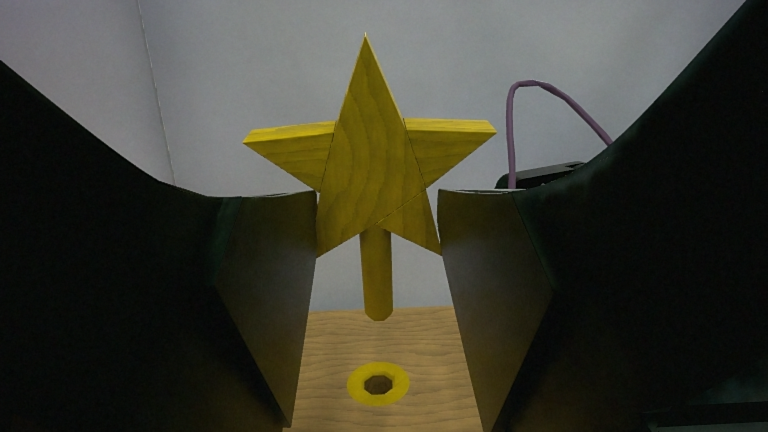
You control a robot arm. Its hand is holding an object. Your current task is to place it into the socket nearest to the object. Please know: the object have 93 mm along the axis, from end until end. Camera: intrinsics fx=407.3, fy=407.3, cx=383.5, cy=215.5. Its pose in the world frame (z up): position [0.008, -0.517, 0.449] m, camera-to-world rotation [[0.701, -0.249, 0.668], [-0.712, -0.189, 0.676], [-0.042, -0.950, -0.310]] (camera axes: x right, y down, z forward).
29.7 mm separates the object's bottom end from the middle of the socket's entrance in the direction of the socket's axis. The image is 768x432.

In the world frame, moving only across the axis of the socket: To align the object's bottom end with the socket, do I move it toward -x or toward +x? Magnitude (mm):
1.4 mm -x
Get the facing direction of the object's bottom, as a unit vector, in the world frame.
[0.14, 0.15, -0.98]
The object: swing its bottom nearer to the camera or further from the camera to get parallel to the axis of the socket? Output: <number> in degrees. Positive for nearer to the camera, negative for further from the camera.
12
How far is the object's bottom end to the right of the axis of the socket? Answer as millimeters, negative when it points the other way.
1.7
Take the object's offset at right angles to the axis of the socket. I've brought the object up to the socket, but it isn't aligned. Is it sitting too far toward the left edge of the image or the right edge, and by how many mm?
The right edge, 1.7 mm
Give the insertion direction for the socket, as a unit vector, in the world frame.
[0.00, 0.00, -1.00]
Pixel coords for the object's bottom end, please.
(379, 313)
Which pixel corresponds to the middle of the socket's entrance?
(378, 382)
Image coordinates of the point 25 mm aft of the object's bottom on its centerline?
(376, 257)
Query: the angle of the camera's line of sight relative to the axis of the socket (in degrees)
50
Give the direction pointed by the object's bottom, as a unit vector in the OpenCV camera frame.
[0.03, 0.87, 0.50]
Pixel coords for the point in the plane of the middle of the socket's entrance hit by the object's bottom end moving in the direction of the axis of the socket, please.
(382, 381)
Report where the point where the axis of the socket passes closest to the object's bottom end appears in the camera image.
(374, 314)
